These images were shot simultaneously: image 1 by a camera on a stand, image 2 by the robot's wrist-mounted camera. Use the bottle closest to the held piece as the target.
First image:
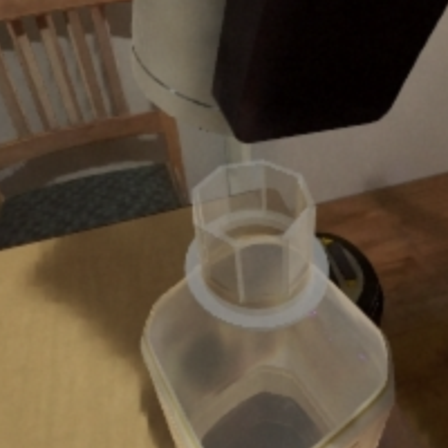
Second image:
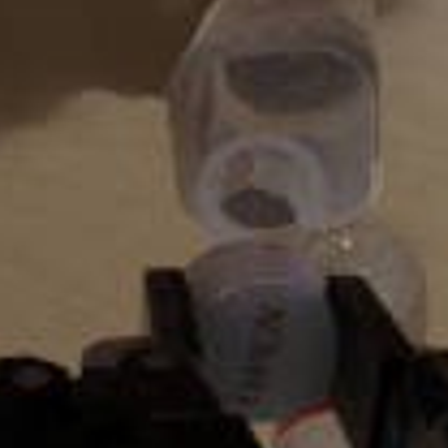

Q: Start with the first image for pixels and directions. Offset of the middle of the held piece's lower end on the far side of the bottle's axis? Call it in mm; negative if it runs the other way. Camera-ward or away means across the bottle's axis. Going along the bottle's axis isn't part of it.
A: -2.3
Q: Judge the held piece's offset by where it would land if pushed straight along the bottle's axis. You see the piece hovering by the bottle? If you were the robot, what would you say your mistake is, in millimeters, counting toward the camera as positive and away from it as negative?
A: +2.3 mm
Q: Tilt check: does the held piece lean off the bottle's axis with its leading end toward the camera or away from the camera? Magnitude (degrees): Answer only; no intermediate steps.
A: 9 degrees away
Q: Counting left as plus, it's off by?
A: 1.9 mm
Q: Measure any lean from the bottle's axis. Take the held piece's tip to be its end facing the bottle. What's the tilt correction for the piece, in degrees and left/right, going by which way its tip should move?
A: 14° right
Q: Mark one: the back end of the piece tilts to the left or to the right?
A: right
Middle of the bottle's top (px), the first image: [251, 198]
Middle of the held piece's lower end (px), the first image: [231, 71]
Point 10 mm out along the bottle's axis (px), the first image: [248, 159]
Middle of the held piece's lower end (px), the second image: [245, 309]
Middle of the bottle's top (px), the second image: [253, 230]
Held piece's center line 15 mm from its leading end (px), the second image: [256, 341]
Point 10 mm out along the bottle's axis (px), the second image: [249, 251]
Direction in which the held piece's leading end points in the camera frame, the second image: [0.00, -0.35, 0.94]
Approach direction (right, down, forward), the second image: [0.23, -0.49, 0.84]
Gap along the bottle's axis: 29.4 mm
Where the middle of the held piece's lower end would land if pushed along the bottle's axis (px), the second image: [258, 241]
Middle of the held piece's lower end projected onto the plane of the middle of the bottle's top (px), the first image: [242, 206]
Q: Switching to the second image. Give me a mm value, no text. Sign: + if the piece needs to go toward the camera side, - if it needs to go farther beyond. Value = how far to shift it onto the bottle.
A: 2.5
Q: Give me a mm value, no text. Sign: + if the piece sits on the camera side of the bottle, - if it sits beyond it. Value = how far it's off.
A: -2.5
